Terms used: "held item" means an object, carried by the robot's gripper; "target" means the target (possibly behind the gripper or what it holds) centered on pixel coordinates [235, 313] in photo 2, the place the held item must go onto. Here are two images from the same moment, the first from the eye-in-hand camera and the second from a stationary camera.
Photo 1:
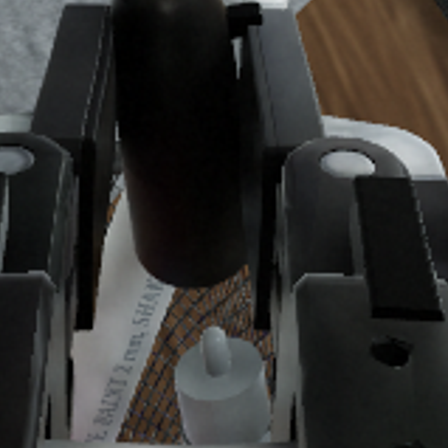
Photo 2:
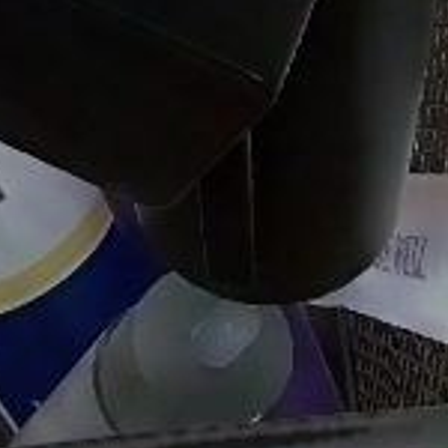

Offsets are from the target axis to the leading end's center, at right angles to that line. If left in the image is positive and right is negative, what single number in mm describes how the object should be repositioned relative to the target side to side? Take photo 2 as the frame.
+2.0 mm

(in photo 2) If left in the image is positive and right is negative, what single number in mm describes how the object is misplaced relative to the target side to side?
-2.0 mm

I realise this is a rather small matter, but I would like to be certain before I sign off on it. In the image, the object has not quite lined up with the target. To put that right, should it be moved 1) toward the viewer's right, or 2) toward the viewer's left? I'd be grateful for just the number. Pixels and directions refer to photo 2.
2
